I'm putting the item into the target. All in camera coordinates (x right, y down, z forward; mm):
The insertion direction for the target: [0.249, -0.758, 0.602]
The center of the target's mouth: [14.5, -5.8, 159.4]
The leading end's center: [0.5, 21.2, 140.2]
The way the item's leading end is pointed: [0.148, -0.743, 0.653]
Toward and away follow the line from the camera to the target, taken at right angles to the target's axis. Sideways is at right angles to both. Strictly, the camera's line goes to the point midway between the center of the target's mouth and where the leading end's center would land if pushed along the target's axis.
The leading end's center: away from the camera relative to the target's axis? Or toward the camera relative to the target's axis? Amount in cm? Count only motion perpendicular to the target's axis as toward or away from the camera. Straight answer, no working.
away, 0.25 cm
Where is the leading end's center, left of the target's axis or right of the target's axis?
left
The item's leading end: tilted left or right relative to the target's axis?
left
